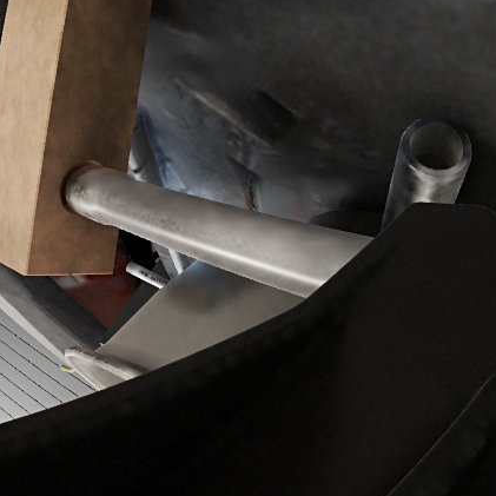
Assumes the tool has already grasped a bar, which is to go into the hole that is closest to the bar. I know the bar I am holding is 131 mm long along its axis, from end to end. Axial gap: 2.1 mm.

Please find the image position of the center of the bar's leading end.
[89, 189]
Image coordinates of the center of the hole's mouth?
[84, 187]
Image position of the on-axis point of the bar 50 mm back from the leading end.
[207, 227]
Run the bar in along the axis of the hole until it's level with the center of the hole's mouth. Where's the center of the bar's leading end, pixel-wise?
[84, 187]
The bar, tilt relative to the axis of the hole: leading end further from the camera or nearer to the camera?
further
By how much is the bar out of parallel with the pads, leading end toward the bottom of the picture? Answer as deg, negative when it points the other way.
+1
